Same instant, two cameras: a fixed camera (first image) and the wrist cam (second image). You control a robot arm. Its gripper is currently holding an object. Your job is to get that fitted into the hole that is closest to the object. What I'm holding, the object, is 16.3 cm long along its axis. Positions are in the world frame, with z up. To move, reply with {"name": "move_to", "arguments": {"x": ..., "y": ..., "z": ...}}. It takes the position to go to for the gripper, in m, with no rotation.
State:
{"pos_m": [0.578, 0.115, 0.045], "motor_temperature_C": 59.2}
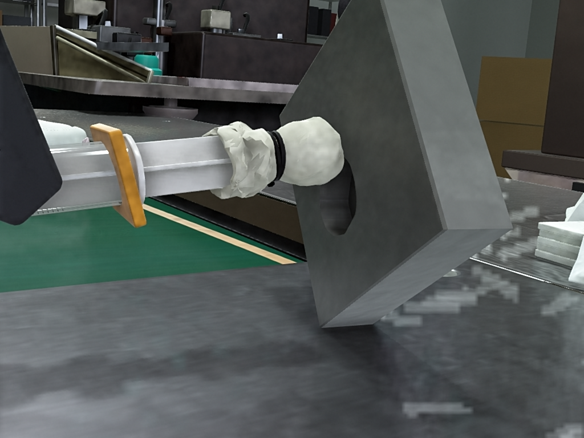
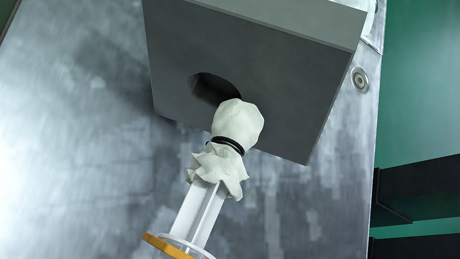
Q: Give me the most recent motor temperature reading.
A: 59.2 C
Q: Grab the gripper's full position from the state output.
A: [0.578, 0.115, 0.045]
